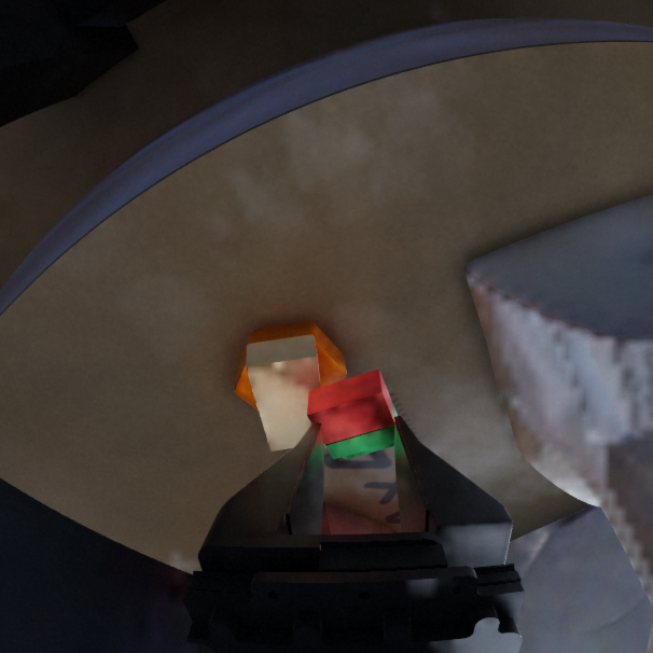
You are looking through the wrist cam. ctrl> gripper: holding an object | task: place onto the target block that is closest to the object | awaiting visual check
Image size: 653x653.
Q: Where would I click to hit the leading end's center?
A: (354, 403)

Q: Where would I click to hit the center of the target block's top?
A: (290, 409)

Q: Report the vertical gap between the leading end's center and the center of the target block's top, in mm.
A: 4.6

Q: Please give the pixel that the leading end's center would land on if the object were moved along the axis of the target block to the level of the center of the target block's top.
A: (352, 395)

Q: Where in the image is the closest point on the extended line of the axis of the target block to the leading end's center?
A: (291, 417)

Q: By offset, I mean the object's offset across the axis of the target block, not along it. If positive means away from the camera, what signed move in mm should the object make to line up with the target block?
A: +2.2 mm

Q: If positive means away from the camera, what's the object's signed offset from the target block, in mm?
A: -2.2 mm

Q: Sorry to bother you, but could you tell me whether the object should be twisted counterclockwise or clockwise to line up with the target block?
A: Clockwise

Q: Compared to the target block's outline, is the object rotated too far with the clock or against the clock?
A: against

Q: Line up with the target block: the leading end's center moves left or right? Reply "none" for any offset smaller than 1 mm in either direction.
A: left

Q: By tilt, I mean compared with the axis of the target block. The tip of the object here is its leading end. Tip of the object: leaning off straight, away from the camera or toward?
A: Away

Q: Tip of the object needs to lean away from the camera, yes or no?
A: No

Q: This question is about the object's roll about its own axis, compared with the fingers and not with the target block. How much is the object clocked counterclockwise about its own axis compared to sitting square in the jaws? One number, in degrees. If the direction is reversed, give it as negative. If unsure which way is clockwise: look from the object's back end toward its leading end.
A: 18

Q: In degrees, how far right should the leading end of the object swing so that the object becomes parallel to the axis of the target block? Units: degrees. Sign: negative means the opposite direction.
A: -8

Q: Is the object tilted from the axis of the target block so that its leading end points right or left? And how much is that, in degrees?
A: 8 deg right
